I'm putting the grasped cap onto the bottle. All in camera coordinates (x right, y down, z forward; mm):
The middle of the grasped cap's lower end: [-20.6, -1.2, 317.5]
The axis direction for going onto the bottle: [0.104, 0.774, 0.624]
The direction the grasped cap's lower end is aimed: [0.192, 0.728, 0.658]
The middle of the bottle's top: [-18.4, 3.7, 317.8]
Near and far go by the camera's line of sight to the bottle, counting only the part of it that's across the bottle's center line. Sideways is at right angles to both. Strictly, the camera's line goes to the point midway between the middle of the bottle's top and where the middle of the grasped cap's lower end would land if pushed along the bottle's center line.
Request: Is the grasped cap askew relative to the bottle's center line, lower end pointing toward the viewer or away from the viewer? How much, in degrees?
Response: away, 2°
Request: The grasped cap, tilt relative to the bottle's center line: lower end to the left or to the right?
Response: right
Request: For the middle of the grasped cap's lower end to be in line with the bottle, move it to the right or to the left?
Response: right
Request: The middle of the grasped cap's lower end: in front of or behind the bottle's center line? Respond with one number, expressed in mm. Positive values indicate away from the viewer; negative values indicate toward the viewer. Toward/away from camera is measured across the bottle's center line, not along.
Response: 3.0
